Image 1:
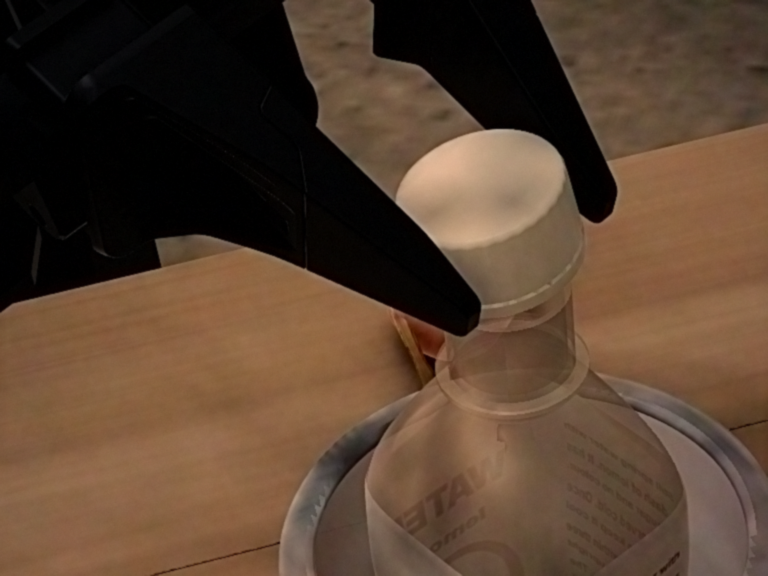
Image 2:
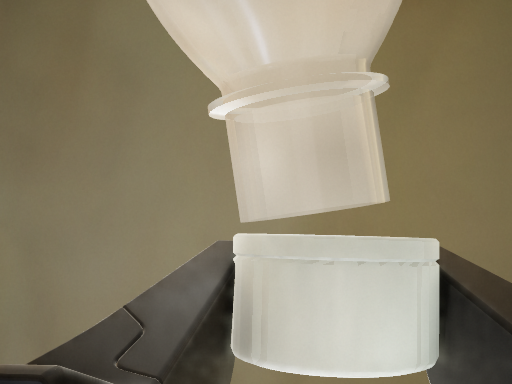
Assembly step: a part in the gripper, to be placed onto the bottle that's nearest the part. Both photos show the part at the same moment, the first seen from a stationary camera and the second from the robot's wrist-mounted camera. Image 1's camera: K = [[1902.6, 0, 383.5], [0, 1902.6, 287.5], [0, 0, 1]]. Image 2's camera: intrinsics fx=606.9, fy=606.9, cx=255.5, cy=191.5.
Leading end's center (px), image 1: (502, 258)
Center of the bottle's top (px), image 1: (505, 288)
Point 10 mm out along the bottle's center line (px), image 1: (501, 246)
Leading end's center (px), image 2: (334, 236)
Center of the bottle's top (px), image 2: (314, 211)
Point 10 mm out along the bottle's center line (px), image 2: (323, 271)
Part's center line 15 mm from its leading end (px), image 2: (332, 330)
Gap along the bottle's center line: 4.3 mm
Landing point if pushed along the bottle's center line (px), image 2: (330, 209)
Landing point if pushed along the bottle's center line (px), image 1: (504, 276)
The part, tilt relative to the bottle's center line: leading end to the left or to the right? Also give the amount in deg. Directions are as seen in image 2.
Right, 9°
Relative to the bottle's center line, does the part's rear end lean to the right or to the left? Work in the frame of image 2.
Left
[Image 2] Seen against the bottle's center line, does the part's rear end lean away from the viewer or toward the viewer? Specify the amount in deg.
Toward, 4°
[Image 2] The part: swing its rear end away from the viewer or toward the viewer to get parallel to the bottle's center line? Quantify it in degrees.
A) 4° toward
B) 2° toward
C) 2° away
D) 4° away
D
